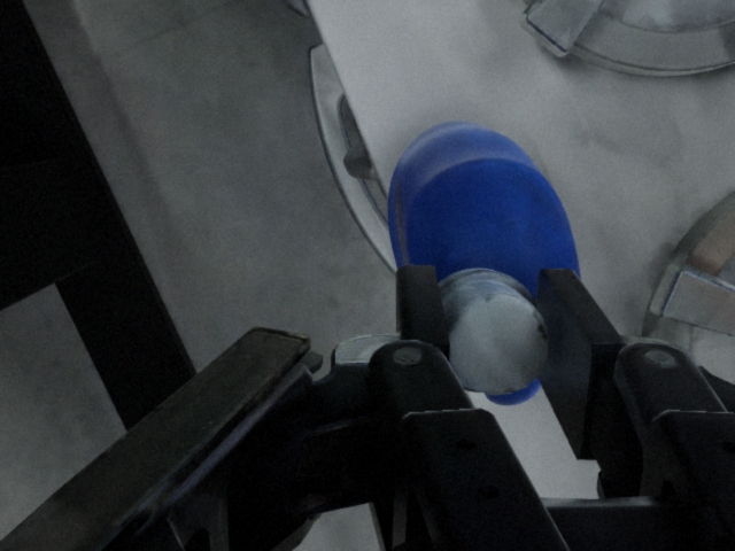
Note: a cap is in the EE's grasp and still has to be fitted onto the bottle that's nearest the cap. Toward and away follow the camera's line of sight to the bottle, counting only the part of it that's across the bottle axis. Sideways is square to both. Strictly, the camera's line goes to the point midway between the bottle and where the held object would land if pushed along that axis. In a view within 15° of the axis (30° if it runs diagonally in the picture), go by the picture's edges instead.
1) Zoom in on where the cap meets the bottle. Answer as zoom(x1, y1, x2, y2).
zoom(360, 210, 570, 420)
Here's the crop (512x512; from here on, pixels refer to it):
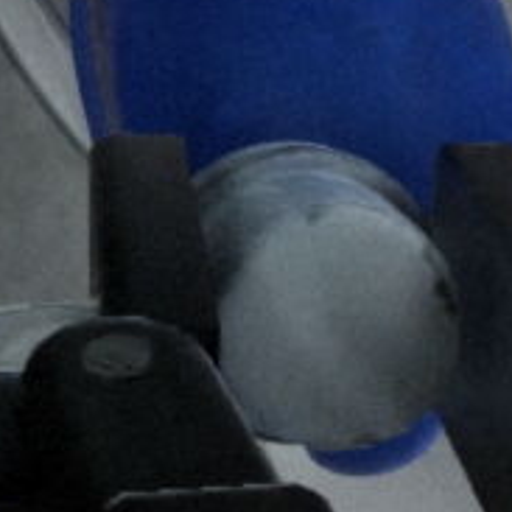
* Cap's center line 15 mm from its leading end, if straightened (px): [302, 333]
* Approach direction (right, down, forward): [0.03, -0.19, 0.98]
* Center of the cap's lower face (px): [284, 285]
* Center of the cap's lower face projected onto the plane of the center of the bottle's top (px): [278, 269]
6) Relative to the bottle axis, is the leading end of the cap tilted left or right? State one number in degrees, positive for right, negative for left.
-7
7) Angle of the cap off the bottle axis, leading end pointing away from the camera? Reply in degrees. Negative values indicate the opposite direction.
4
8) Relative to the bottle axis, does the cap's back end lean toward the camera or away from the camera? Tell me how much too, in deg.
4° toward
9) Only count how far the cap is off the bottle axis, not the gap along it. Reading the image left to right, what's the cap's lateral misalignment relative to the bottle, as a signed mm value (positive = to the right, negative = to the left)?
-8.1 mm
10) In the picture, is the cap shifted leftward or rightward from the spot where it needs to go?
It's shifted leftward.
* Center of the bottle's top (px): [362, 236]
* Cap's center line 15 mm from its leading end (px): [317, 310]
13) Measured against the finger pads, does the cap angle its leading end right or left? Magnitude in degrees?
1° left
